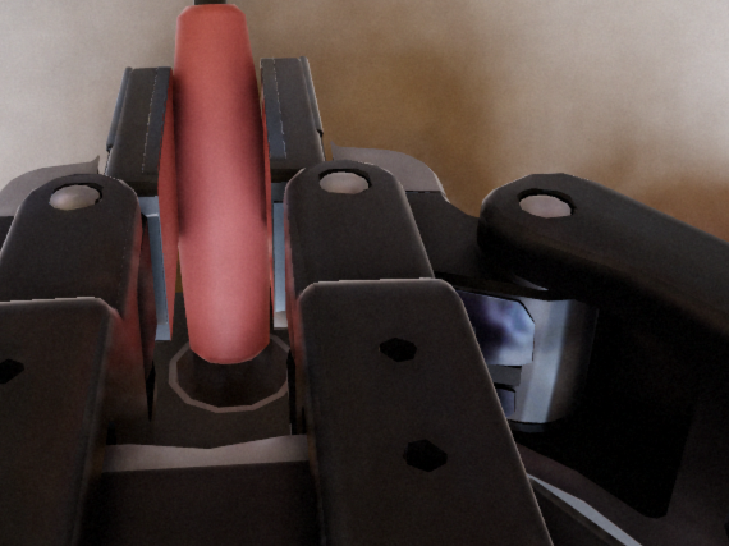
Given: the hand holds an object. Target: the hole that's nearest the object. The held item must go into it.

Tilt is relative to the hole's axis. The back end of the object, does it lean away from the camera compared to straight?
Yes
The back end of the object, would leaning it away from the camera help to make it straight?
No
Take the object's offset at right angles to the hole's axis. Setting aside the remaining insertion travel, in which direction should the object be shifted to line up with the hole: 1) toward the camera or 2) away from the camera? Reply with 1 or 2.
2
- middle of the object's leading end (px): x=230, y=355
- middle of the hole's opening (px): x=233, y=367
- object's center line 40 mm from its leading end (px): x=216, y=85
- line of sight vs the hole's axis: 52°
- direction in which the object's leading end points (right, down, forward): [0.04, 0.99, 0.09]
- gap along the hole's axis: 3 mm
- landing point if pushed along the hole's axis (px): x=231, y=370
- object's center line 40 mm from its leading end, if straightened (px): x=215, y=105
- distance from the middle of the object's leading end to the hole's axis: 1 mm
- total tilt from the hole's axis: 20°
